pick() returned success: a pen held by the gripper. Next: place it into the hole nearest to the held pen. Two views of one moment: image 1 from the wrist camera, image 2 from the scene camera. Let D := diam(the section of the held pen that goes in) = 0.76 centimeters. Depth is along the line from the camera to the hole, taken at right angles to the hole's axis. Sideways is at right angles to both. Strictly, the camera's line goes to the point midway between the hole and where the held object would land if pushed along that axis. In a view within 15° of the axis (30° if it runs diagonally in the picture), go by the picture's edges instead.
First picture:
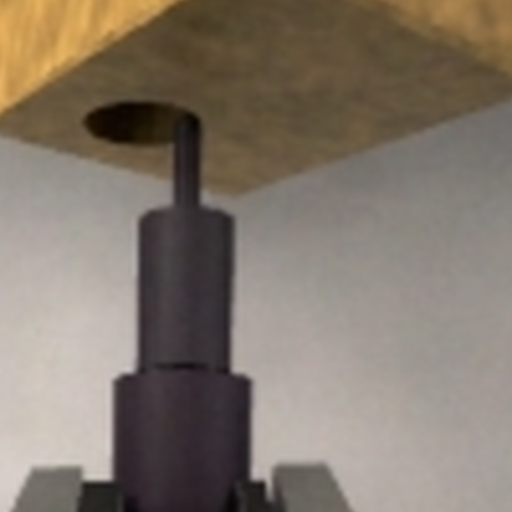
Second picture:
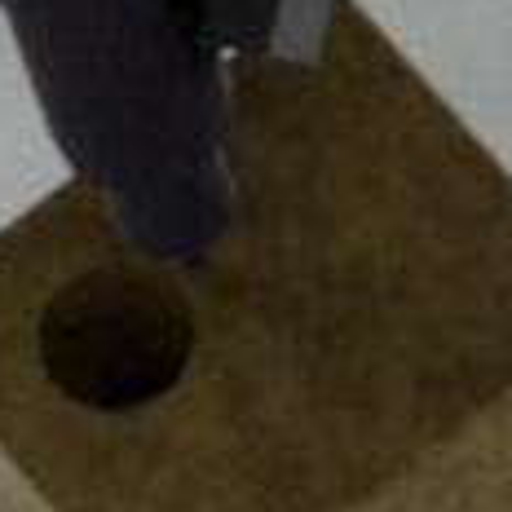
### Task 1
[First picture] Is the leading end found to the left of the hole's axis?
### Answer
No

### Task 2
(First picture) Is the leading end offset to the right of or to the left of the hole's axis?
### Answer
Right

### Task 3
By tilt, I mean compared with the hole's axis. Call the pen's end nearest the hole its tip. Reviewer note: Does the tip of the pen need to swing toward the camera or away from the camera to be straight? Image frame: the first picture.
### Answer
The tip needs to swing 2° toward the camera.

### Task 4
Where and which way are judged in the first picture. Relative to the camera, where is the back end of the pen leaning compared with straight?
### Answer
Toward the camera

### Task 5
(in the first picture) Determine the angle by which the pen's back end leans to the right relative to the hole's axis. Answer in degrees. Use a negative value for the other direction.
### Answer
0

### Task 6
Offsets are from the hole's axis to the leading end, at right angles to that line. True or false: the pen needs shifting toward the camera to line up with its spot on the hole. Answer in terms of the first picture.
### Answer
False
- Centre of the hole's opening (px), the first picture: (142, 125)
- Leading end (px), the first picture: (188, 113)
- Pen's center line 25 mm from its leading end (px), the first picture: (182, 436)
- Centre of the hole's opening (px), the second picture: (116, 336)
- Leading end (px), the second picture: (193, 263)
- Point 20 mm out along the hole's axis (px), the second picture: (57, 199)
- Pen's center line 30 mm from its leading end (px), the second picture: (116, 35)
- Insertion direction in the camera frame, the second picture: [0.16, 0.39, 0.91]
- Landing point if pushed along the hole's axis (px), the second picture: (196, 269)
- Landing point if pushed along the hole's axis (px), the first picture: (188, 100)

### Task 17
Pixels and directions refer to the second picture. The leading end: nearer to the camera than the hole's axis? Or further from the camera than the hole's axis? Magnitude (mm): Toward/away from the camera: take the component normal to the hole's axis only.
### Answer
Further, 2.1 mm

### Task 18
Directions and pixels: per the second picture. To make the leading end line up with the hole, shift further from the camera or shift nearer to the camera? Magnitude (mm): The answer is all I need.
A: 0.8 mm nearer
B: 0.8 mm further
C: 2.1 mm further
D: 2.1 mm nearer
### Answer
D
